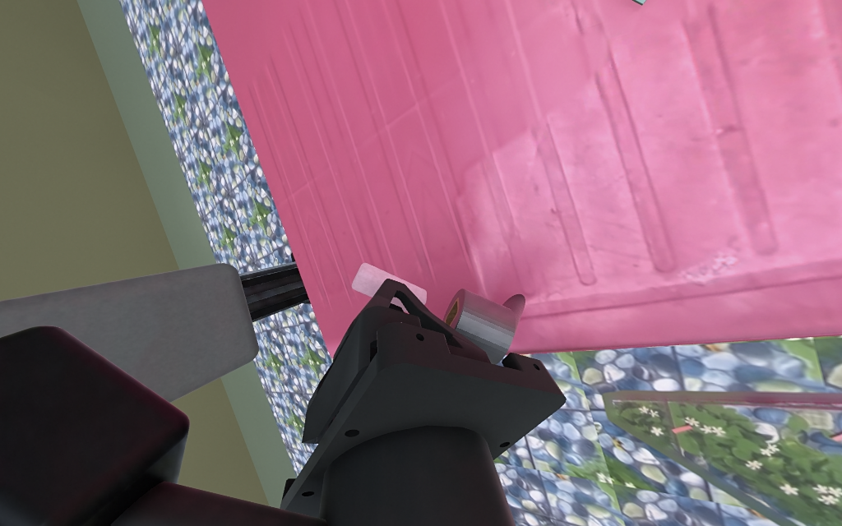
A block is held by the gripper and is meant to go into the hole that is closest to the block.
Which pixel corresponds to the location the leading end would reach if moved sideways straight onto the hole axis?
[423, 303]
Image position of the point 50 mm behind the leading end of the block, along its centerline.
[356, 274]
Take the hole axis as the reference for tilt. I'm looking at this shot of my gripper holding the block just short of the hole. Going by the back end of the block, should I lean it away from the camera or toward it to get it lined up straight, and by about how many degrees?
Away from the camera, 10.2°
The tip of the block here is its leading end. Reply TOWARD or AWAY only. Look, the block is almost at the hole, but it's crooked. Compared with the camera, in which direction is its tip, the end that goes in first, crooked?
AWAY
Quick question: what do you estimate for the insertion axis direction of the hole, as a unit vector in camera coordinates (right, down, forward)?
[0.91, 0.40, 0.05]
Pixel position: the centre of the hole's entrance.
[451, 315]
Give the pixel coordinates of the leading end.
[422, 303]
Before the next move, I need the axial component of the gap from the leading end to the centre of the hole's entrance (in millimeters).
21 mm
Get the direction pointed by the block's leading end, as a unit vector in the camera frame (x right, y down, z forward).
[0.88, 0.43, 0.22]
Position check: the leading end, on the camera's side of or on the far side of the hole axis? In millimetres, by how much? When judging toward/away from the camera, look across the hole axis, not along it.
Unclear from this view: somewhere between 3 mm to the camera's side and 10 mm to the far side. I'd look again from closer, or from another side.
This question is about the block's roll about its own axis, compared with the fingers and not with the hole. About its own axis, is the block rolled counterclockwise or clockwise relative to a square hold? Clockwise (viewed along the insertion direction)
clockwise
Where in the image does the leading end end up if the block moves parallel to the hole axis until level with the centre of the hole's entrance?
[449, 315]
